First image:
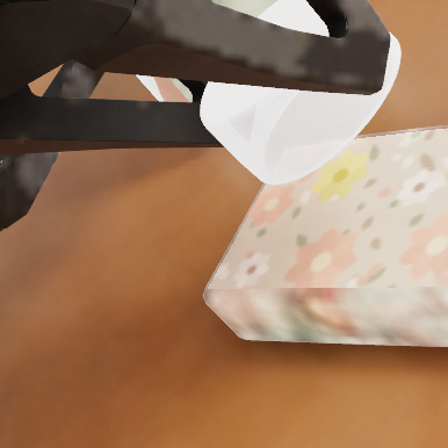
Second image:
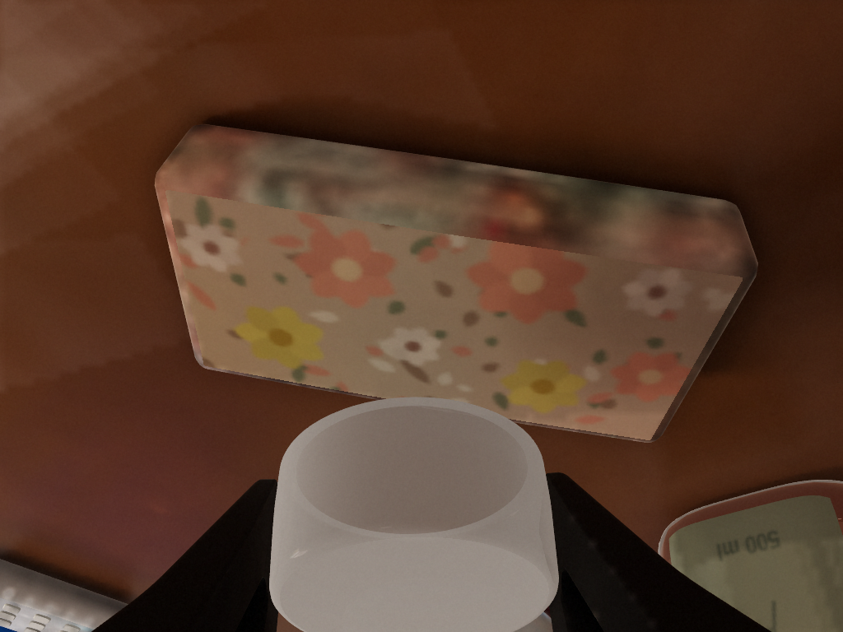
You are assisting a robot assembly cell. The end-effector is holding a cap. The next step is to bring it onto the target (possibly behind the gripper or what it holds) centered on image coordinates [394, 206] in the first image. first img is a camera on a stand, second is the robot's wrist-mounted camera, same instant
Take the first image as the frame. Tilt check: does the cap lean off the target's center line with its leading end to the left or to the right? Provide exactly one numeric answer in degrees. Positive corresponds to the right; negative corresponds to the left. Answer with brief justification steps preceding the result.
Leading end at (326, 109)
10 mm back along its center line: (297, 82)
If it were straight, that would be at (302, 80)
The difference has a component of 5.3 px to the left
At about 4.54 px/mm, that's 5.3 / 4.54 = 1.2 mm
Its rear end leans asin(1.2 / 10) = 7° that way, so its leading end points to the right
=> +7
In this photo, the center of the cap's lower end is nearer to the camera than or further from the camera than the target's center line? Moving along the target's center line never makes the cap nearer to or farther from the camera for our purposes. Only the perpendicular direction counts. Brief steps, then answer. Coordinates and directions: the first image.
The first image: leading end at (326, 109), target at (394, 206)
The second image: leading end at (412, 477), target at (436, 331)
Let g be the gap along the axis, d the offset away from the first image's camera, and s the offset to the right in the first image
s ≈ 2.0 mm
In the first image it looks 27.0 mm out along the axis: 0.82 g + 0.57 d = 27.0
In the second image it looks -0.1 mm across the axis (right is positive): 0.79 d - 0.62 s = -0.1
Solving: g = 31.9 mm, d = 1.4 mm
=> further
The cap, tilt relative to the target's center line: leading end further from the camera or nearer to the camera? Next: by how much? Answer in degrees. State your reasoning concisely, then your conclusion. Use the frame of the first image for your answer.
If it were straight, the cap would be seen about 60° from end-on
It's seen about 66° from end-on
Its rear end leans 66 - 60 = 6° further from the camera, so its leading end points nearer to the camera
=> 6 degrees nearer
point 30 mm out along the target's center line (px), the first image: (326, 123)
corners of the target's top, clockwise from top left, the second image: (155, 183), (758, 270), (656, 447), (201, 376)
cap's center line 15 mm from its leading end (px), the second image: (414, 563)
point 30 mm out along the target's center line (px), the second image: (416, 459)
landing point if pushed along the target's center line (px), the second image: (434, 339)
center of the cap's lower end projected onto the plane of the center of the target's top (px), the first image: (399, 198)
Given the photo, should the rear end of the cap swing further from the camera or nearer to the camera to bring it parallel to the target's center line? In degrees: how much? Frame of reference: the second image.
1 degree further
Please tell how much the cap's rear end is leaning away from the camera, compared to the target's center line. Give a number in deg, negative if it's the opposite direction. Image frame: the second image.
-1
